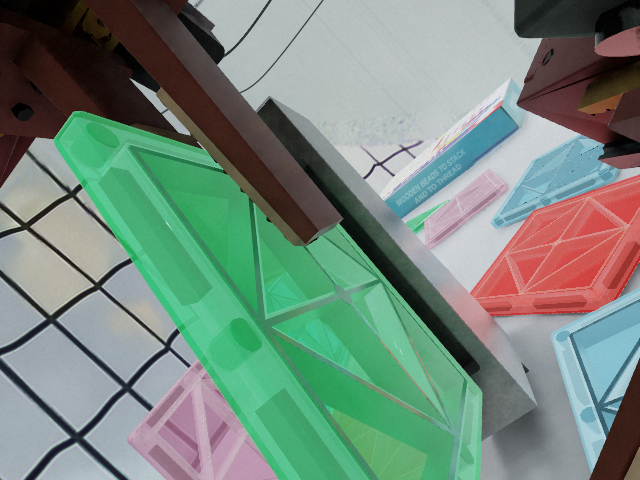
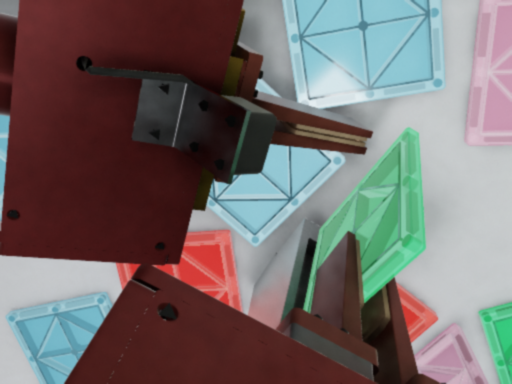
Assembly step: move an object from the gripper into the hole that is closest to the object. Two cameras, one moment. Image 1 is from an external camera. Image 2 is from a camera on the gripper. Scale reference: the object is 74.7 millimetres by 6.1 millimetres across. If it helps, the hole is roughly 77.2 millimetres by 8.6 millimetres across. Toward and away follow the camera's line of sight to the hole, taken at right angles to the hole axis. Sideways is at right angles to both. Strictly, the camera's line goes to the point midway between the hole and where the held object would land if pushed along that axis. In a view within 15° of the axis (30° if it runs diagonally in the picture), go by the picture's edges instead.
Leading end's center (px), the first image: (378, 285)
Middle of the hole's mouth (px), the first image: (374, 265)
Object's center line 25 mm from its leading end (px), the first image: (351, 296)
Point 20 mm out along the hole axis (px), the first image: (357, 275)
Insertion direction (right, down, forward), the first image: [0.32, -0.06, 0.94]
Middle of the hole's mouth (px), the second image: (305, 292)
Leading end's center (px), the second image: (314, 283)
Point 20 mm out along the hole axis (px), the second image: (328, 266)
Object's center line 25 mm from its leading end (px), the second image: (343, 253)
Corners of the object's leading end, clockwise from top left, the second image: (319, 229), (328, 235), (307, 352), (295, 346)
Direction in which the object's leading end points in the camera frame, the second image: [-0.43, 0.65, 0.62]
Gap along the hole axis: 0.0030 m
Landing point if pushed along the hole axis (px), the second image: (310, 287)
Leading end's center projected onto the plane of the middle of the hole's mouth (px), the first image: (380, 283)
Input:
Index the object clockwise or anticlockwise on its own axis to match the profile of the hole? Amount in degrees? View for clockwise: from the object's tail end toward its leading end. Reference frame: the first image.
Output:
1 degree clockwise
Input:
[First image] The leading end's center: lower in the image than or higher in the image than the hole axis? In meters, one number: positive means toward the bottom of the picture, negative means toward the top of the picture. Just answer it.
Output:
0.0050
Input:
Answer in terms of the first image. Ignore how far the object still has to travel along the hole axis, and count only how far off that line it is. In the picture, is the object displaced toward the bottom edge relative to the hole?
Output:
Yes
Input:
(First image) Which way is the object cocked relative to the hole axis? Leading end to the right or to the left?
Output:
Right
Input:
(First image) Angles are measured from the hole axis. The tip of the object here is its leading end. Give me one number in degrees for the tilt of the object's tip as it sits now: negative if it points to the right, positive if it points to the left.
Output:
-3°
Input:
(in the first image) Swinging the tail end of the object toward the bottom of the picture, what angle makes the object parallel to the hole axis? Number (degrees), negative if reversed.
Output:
3
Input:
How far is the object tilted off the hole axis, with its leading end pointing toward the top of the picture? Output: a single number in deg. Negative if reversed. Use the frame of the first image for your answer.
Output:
-3
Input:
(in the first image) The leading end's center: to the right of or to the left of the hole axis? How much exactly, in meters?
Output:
0.0016 m right
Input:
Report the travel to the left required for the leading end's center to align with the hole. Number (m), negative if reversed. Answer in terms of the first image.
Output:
0.0016
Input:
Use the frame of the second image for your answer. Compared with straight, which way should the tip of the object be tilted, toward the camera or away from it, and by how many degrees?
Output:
Toward the camera, 4°
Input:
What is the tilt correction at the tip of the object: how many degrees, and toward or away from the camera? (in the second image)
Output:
4° toward the camera
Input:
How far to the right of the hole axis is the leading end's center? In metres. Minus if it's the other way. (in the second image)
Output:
0.0003
